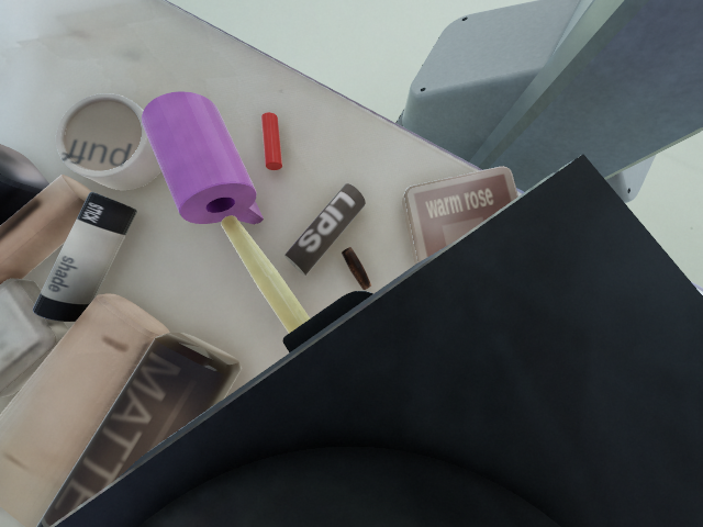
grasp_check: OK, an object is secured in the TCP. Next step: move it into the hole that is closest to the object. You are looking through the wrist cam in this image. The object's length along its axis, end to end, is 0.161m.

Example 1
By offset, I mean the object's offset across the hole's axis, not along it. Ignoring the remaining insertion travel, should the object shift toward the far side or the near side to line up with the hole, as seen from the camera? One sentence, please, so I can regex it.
It should shift toward the near side.

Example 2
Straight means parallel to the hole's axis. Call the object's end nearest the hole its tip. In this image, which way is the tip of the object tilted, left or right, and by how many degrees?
Left, 10.4 degrees

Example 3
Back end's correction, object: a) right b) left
b
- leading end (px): (227, 219)
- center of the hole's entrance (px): (220, 205)
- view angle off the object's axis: 64.9°
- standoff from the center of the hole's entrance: 5.5 mm
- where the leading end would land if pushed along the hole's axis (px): (222, 208)
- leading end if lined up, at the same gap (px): (225, 216)
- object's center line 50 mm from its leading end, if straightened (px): (273, 323)
